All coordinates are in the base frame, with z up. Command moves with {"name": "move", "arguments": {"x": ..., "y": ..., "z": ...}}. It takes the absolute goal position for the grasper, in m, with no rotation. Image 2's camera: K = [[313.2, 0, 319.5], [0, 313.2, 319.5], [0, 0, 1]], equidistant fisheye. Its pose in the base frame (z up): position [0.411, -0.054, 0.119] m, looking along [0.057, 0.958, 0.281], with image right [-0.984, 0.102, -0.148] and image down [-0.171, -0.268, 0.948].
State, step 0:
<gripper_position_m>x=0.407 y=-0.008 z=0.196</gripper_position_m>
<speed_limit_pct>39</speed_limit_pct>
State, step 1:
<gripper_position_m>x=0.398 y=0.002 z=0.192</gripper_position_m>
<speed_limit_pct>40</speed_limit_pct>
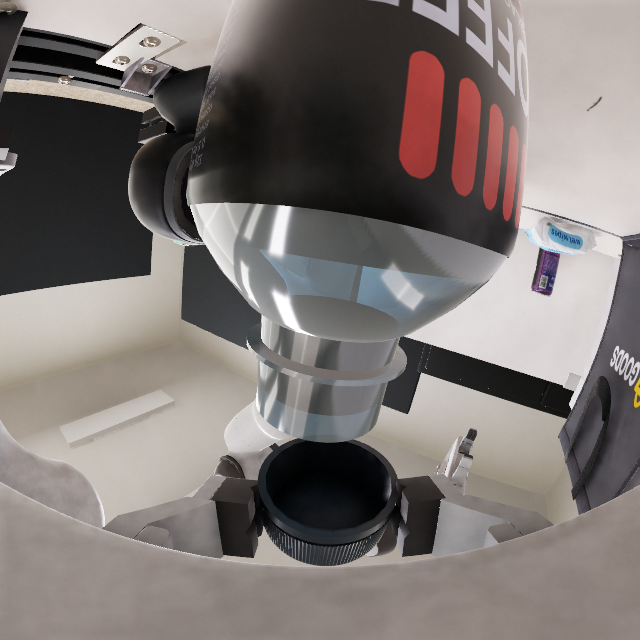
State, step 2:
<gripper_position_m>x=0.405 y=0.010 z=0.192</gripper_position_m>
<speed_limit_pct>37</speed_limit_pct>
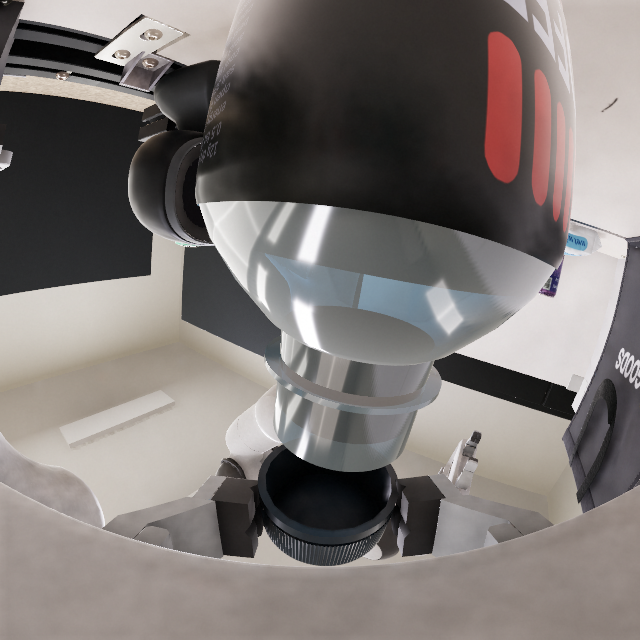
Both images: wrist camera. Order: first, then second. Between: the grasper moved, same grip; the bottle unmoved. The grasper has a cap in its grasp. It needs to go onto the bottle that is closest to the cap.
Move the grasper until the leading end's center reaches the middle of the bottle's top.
{"name": "move", "arguments": {"x": 0.405, "y": 0.009, "z": 0.173}}
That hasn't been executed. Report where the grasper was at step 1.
x=0.398 y=0.002 z=0.192
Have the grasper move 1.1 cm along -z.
{"name": "move", "arguments": {"x": 0.405, "y": 0.010, "z": 0.181}}
